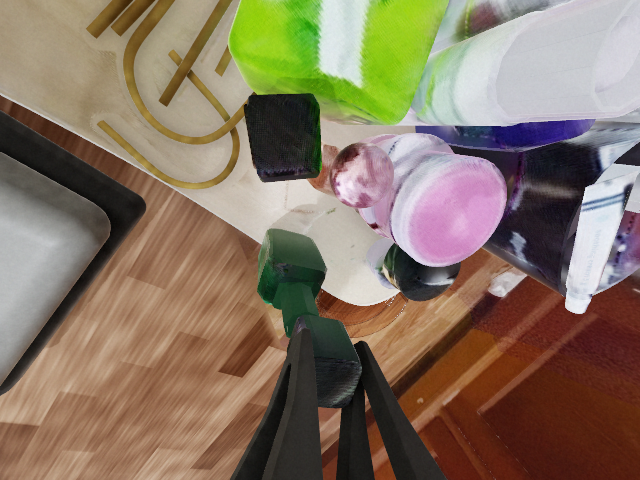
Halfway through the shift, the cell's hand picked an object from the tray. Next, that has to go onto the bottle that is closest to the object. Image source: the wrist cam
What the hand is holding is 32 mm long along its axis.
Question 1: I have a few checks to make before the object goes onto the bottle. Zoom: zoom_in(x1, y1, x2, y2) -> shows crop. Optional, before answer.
zoom_in(240, 300, 380, 440)
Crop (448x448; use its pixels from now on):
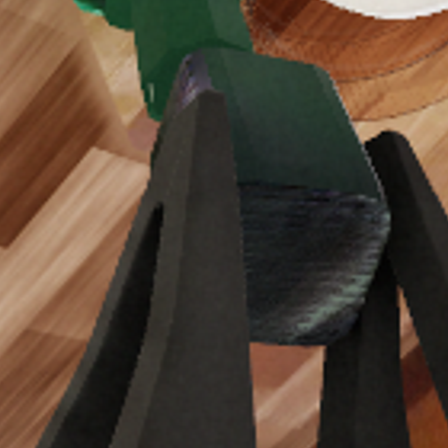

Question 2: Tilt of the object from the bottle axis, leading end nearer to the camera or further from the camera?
further

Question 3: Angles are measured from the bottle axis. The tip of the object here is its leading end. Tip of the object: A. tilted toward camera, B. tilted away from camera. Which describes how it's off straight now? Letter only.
B

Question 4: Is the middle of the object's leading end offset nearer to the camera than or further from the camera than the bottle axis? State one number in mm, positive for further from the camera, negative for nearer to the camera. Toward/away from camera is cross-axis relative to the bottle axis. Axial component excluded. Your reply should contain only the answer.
2.6

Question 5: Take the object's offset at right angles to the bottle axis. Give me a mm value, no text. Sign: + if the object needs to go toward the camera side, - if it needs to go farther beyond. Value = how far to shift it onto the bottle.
2.6

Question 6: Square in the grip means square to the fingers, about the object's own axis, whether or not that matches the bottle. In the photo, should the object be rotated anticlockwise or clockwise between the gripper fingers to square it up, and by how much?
It should be rotated 5° clockwise between the fingers.

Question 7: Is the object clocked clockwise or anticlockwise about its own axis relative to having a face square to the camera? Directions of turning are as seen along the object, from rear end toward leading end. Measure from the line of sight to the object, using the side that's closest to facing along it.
clockwise
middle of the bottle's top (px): (202, 86)
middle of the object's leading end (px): (243, 125)
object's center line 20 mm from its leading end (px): (266, 205)
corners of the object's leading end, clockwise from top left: (186, 40), (342, 69), (295, 203), (141, 183)
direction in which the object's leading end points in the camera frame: [-0.20, -0.22, 0.96]
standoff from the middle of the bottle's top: 9.4 mm
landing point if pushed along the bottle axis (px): (232, 87)
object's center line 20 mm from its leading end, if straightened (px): (270, 226)
